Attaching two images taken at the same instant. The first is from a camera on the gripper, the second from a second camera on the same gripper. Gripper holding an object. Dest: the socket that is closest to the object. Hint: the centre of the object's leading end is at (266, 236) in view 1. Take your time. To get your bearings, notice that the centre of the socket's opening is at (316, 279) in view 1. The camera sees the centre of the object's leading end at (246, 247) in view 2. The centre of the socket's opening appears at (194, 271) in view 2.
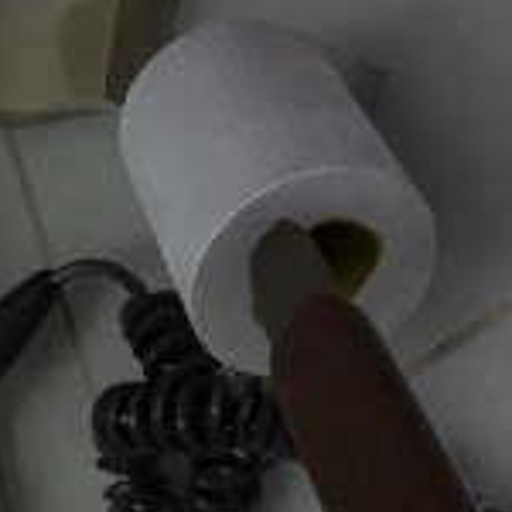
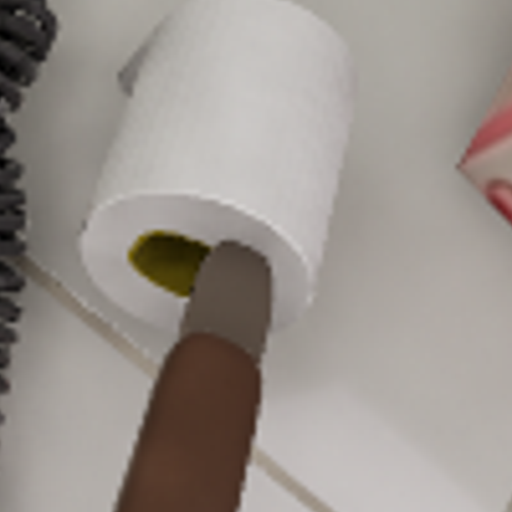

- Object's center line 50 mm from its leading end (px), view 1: (371, 456)
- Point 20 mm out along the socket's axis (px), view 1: (358, 355)
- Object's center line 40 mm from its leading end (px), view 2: (195, 440)
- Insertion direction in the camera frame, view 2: [0.22, -0.84, 0.50]
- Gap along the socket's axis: 1.1 mm
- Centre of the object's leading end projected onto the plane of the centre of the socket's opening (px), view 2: (248, 242)
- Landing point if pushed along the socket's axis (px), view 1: (264, 232)
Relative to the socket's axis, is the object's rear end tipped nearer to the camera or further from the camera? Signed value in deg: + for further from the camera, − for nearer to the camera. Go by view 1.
-1
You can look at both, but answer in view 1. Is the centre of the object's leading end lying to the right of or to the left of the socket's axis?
Left
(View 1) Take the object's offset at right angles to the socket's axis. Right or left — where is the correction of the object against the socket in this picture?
Right
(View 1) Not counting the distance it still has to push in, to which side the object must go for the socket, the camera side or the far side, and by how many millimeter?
To the far side, 14.4 mm.
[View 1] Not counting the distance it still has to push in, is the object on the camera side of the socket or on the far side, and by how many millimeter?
On the camera side, 14.4 mm.
